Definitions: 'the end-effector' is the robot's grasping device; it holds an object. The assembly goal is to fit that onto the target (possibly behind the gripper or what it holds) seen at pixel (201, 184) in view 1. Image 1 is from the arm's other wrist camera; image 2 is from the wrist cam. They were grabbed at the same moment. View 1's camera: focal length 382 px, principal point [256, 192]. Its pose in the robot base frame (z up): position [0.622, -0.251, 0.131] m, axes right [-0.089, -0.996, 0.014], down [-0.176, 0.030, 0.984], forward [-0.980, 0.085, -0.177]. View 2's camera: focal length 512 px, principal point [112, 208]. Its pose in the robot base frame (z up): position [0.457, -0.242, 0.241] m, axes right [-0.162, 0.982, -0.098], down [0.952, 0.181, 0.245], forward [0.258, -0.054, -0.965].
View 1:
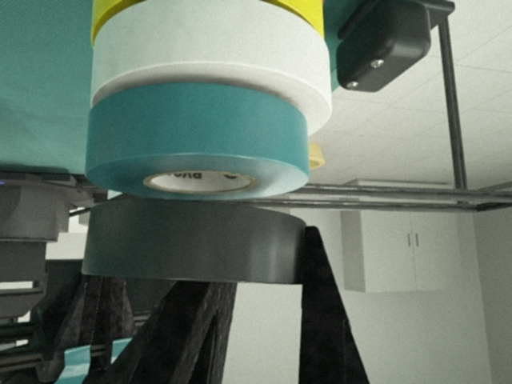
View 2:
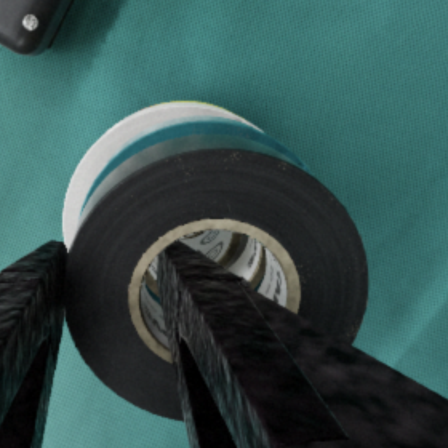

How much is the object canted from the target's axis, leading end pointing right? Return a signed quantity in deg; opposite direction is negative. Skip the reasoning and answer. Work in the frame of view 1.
+4
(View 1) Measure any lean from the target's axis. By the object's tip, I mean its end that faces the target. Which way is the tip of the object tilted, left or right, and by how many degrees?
Right, 4 degrees
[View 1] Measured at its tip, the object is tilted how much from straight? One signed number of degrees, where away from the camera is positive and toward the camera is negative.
+2°
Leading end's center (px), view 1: [202, 219]
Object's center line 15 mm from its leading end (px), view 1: [198, 266]
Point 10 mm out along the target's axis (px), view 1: [201, 214]
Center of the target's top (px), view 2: [201, 249]
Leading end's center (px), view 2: [202, 264]
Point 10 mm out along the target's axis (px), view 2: [204, 262]
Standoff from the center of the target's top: 11.6 mm
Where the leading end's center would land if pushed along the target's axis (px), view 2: [199, 249]
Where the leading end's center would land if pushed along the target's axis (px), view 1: [202, 184]
